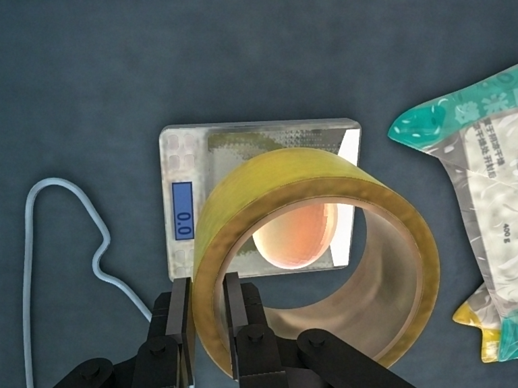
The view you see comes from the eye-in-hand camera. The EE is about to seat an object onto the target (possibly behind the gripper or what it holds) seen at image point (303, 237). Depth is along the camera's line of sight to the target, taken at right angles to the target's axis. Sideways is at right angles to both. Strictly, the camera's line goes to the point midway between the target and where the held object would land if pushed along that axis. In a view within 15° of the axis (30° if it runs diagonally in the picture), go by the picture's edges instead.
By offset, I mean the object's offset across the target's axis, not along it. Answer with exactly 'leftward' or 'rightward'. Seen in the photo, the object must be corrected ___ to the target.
rightward
